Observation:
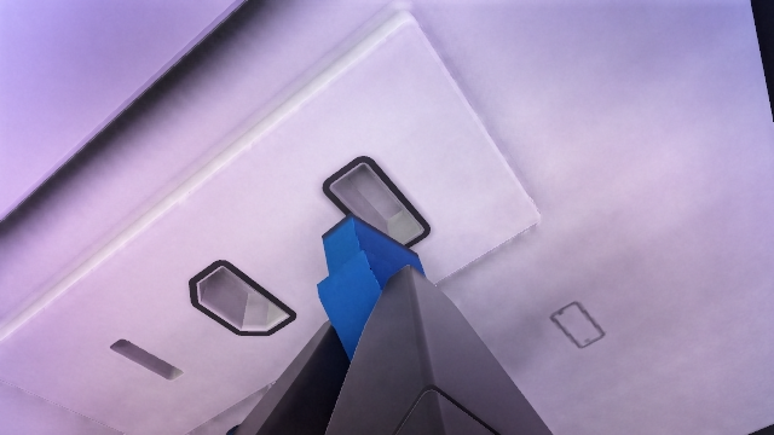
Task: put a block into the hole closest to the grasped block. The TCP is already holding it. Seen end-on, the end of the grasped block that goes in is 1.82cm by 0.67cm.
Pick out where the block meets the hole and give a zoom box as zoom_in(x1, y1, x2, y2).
zoom_in(240, 110, 460, 330)
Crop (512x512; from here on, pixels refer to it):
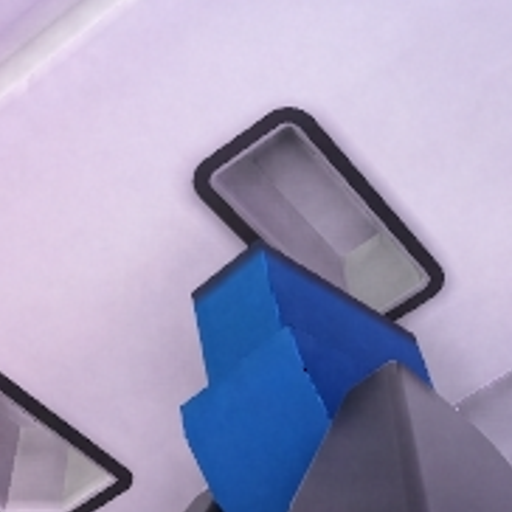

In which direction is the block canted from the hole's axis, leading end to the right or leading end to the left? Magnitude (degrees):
5 deg left

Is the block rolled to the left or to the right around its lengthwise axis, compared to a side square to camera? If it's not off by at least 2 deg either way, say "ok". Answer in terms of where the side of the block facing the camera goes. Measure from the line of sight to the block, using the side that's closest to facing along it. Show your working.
Across its leading end, its midline runs from (277, 339) to (343, 290)
Square to the camera, that would run from (266, 327) to (352, 303)
So it's rolled about 31° to the left
So: left

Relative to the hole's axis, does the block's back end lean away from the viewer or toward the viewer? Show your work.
Leading end at (309, 315)
10 mm back along its center line: (340, 425)
If it were straight, that would be at (323, 407)
The difference has a component of 23.6 px away from the viewer
At about 10.78 px/mm, that's 23.6 / 10.78 = 2.2 mm
Its back end leans asin(2.2 / 10) = 13° that way, so its leading end points toward the viewer
So: away

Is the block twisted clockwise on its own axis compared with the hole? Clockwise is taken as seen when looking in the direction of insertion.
no
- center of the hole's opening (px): (324, 233)
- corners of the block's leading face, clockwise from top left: (190, 293), (258, 238), (415, 334), (352, 379)
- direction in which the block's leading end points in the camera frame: [-0.23, -0.71, 0.66]
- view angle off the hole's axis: 34 deg
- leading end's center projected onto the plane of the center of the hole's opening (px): (298, 240)
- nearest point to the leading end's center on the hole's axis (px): (339, 307)
